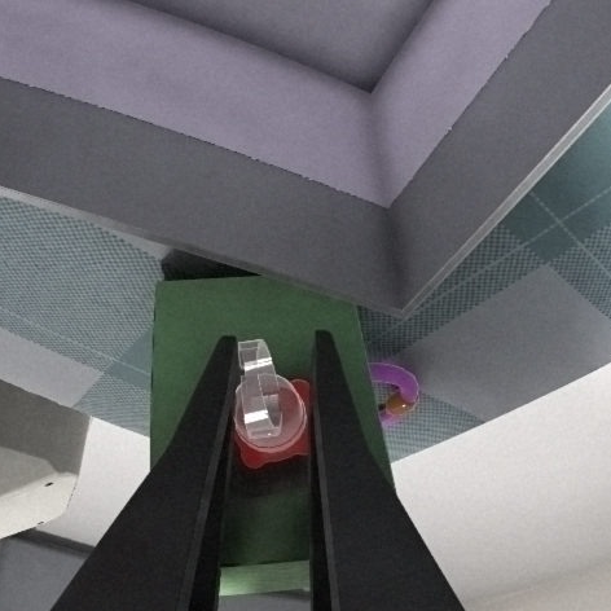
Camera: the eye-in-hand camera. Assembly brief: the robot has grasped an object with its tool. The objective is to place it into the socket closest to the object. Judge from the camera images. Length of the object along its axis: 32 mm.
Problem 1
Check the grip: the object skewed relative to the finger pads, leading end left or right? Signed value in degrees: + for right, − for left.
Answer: 9
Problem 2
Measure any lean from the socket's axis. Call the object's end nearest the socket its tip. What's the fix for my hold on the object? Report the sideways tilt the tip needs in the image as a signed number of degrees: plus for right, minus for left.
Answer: -9°
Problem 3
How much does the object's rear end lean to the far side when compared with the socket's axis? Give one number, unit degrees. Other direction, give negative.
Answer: -9
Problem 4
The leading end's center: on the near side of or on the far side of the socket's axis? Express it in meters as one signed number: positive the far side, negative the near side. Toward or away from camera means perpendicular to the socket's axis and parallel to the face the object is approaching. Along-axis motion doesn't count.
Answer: 0.0002
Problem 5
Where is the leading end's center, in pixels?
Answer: (273, 422)
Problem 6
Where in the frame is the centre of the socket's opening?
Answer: (275, 431)
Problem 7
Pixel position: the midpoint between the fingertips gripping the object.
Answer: (274, 346)
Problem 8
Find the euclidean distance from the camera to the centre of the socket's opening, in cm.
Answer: 14.2 cm
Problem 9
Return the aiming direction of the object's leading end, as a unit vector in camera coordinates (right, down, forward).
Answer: [0.06, 0.49, 0.87]
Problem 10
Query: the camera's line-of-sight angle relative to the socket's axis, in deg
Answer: 26 degrees
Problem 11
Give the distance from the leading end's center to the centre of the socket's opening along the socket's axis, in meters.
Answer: 0.0042 m
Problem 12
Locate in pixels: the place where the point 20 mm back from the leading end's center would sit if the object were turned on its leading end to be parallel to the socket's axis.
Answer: (275, 379)
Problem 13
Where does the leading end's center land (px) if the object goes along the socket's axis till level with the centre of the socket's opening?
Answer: (273, 430)
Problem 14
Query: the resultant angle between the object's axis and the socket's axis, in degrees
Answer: 12 degrees
